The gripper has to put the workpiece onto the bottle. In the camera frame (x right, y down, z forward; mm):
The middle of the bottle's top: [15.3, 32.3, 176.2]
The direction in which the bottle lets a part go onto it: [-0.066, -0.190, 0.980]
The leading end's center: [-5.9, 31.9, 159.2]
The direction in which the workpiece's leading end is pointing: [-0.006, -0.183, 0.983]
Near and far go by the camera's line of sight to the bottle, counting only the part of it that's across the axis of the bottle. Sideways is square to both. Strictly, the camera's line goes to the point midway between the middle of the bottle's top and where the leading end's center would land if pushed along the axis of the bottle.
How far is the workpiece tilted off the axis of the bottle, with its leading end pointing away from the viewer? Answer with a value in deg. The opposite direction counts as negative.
1

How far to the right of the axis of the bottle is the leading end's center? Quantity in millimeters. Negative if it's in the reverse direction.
-20.8

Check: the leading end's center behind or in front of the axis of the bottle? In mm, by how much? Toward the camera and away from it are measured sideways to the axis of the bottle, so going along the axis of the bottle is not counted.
in front, 8.7 mm

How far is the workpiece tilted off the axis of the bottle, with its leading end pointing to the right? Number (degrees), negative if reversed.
3
